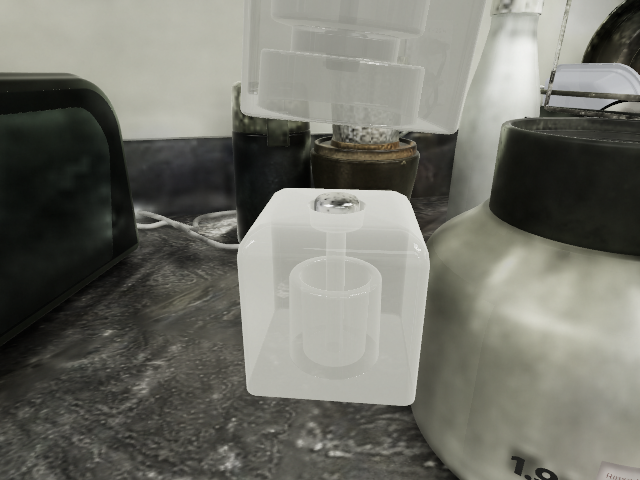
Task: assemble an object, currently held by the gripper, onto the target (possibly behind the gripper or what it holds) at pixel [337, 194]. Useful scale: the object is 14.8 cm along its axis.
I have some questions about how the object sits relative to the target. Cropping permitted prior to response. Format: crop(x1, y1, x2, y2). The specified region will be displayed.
crop(190, 0, 490, 300)
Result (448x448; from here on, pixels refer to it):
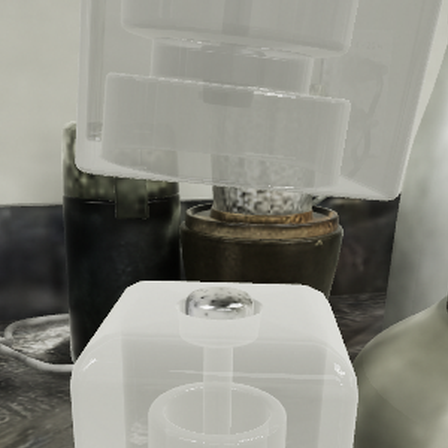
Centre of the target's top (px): x=219, y=290
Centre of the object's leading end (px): x=219, y=166
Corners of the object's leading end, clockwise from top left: x=85, y=140, x=311, y=162, x=405, y=204, x=73, y=174
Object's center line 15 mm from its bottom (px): x=230, y=71

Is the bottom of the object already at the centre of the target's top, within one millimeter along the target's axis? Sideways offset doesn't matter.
No
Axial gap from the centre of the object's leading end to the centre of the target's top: 22.2 mm
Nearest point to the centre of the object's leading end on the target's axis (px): x=222, y=166
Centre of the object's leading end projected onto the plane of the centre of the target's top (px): x=217, y=291
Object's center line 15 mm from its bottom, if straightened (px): x=221, y=71

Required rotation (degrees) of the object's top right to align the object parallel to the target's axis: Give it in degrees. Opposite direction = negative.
-6

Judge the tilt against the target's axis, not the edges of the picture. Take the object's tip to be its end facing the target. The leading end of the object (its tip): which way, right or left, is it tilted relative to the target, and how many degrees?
Left, 6°

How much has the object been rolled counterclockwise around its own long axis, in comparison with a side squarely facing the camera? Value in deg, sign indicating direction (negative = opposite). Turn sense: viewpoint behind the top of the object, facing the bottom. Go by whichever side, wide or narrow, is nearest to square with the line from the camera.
+10

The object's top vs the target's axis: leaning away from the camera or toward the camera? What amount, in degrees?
1° toward
